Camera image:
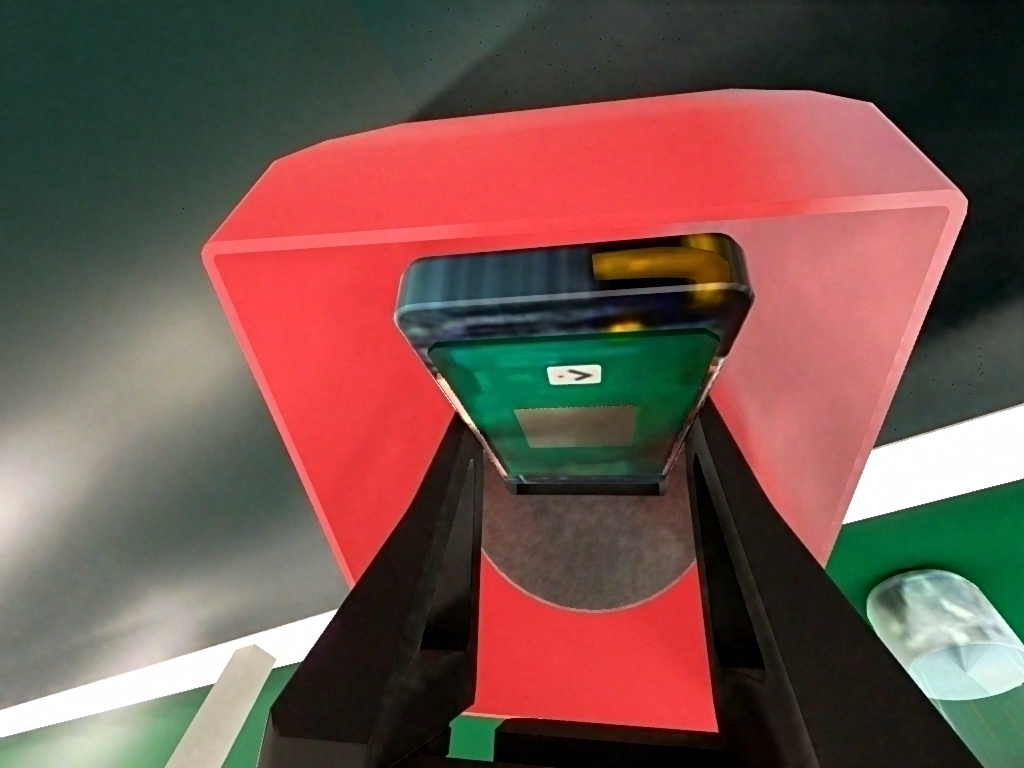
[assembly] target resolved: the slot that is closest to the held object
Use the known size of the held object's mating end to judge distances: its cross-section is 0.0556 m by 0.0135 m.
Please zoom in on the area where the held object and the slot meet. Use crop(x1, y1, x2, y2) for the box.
crop(360, 200, 770, 610)
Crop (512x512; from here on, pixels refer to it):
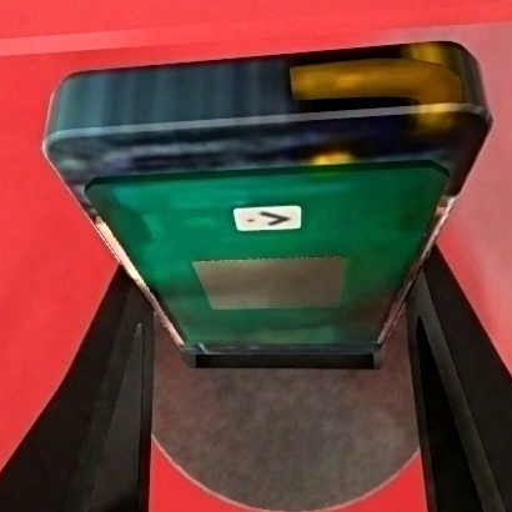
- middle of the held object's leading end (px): [278, 336]
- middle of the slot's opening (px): [280, 338]
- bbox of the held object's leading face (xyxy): [189, 317, 372, 355]
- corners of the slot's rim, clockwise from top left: [183, 311], [381, 309], [387, 369], [180, 367]
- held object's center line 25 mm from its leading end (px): [275, 309]
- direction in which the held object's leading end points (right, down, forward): [0.16, 0.43, 0.89]
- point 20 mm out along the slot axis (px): [278, 322]

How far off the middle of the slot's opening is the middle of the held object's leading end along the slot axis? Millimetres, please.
Unclear when looking along the axis: roughly 0 to 15 mm. A side view would settle it.
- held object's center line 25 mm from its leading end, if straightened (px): [275, 314]
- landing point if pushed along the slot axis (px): [279, 340]

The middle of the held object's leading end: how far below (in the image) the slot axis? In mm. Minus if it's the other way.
0.6

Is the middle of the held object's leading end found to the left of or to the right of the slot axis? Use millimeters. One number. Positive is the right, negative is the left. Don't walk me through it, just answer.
-0.3

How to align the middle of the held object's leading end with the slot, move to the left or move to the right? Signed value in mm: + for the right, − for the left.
0.3

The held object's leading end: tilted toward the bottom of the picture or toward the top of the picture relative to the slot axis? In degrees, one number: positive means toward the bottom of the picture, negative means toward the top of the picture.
3.1

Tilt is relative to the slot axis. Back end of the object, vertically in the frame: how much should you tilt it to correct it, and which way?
3.1°, down
